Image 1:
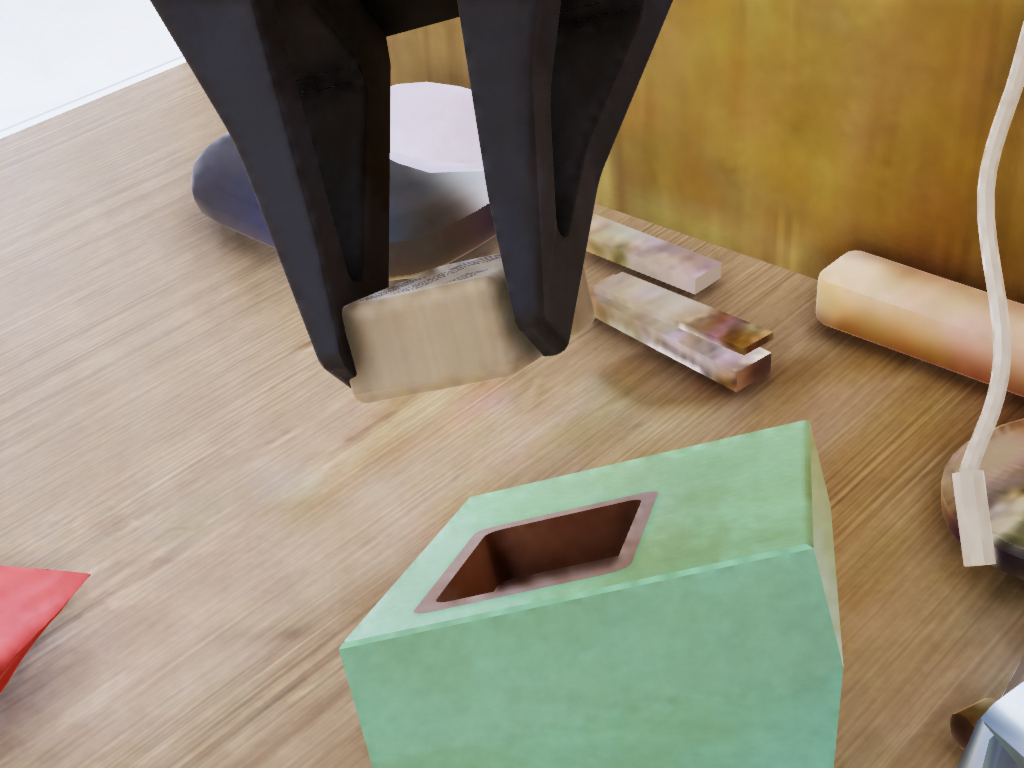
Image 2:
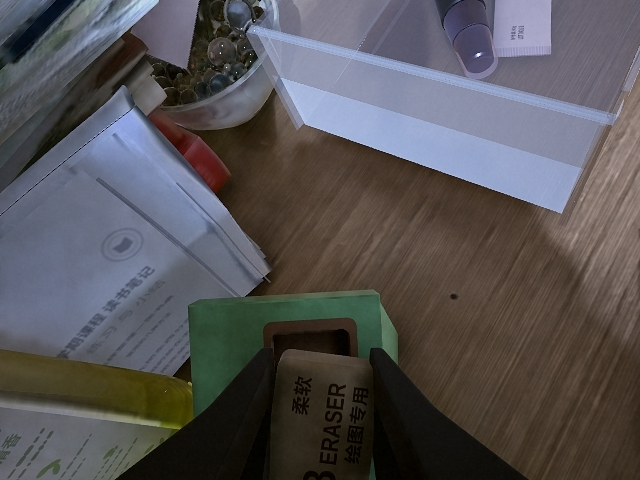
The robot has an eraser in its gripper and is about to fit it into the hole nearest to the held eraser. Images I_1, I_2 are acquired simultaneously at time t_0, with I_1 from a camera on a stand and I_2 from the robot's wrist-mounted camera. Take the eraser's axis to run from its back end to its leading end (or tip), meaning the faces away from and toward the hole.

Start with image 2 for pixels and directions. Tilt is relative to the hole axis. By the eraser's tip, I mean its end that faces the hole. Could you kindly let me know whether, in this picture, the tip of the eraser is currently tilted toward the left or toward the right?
The tip is tilted toward the right.
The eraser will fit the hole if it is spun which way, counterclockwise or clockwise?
counterclockwise
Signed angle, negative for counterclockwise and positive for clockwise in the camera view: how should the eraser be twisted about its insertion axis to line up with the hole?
-10°
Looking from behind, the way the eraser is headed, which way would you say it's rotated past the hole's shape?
Clockwise.
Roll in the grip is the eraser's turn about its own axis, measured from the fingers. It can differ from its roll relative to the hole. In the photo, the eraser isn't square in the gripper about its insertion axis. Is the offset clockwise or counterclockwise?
Clockwise
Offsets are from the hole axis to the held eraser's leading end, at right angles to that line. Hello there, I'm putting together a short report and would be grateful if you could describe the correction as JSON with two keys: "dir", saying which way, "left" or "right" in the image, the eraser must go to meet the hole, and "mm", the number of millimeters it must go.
{"dir": "left", "mm": 2}
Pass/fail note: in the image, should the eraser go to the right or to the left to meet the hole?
To the left
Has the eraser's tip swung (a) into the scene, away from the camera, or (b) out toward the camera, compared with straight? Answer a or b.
a
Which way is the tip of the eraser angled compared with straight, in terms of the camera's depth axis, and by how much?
Away from the camera, 2°
